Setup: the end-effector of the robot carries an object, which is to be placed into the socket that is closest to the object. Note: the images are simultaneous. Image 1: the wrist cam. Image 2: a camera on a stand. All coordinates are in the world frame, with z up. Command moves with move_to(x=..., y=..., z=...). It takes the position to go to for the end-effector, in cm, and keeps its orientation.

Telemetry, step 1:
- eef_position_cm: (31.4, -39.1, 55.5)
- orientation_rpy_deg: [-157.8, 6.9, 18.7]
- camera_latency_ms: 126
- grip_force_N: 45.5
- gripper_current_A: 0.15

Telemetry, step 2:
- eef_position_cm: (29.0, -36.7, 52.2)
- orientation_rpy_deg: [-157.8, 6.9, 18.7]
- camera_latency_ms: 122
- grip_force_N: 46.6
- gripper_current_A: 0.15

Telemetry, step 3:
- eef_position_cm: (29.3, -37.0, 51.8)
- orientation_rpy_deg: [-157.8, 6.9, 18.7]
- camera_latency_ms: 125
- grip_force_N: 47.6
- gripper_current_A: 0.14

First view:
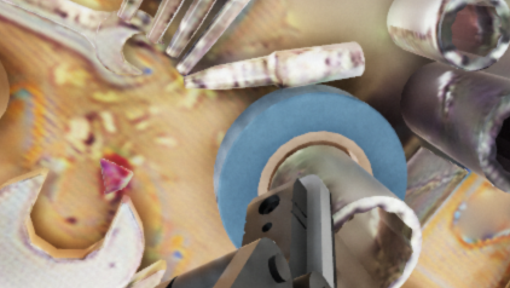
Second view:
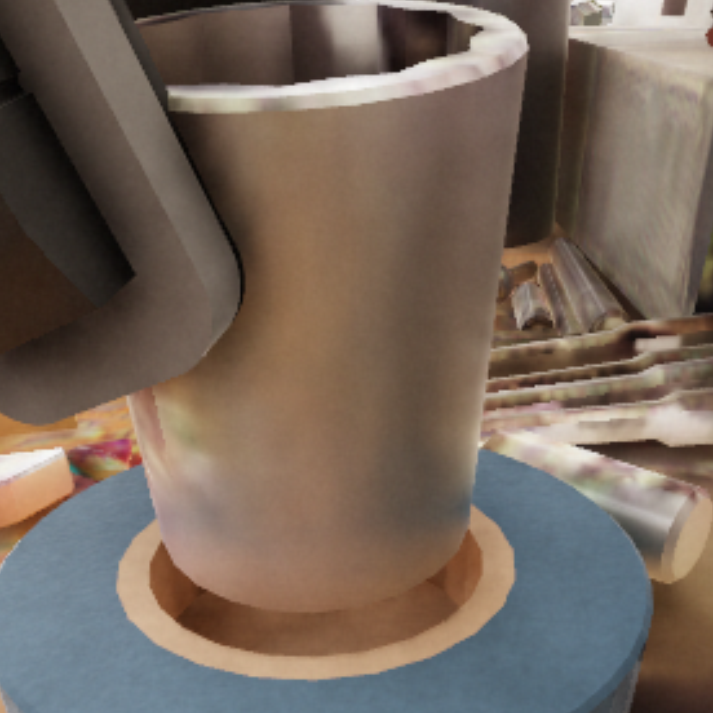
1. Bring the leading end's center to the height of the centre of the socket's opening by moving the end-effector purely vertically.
move_to(x=29.3, y=-37.0, z=51.4)
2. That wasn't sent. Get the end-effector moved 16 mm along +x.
move_to(x=30.9, y=-37.0, z=51.8)
